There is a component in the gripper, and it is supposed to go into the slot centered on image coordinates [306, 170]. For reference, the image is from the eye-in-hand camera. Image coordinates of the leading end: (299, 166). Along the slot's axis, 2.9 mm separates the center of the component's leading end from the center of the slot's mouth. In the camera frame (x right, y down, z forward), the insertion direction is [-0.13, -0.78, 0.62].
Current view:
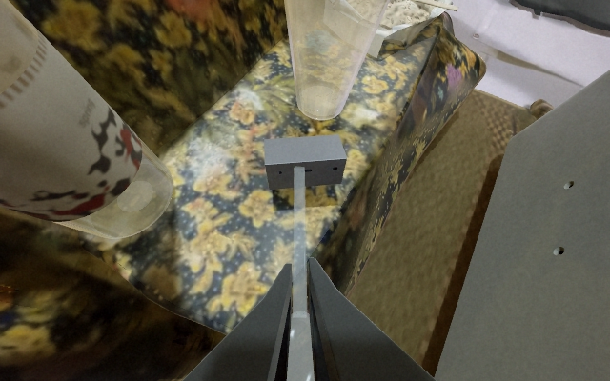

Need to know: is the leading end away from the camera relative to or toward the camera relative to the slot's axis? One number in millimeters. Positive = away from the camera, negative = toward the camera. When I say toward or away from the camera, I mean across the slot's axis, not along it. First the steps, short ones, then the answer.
Leading end at (299, 166), slot at (306, 170)
Gap along the axis ≈ 2.9 mm
Pushed straight in, it lands at (298, 163)
Its miss has a component of 8.2 px toward the camera
Scale that way ≈ 1.04 px/mm
Offset = 8.2 / 1.04 = 7.9 mm
So: -7.9
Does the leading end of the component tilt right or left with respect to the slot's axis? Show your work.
Leading end at (299, 166)
50 mm back along its center line: (299, 243)
If it were straight, that would be at (310, 236)
The difference has a component of 12.0 px left
At about 1.9 px/mm, that's 12.0 / 1.9 = 6.3 mm
Its back end leans asin(6.3 / 50) = 7° that way, so its leading end points right
So: Right
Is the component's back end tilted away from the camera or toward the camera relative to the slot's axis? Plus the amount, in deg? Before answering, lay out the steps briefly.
If it were straight, the component would be seen about 46° from end-on
It's seen about 55° from end-on
Its back end leans 55 - 46 = 9° away from the camera, so its leading end points toward the camera
So: Away, 9°
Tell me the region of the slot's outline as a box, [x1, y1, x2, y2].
[300, 169, 312, 172]
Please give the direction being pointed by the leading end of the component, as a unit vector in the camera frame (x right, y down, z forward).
[-0.02, -0.88, 0.48]
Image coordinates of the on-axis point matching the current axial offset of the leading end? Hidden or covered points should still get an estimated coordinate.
(307, 173)
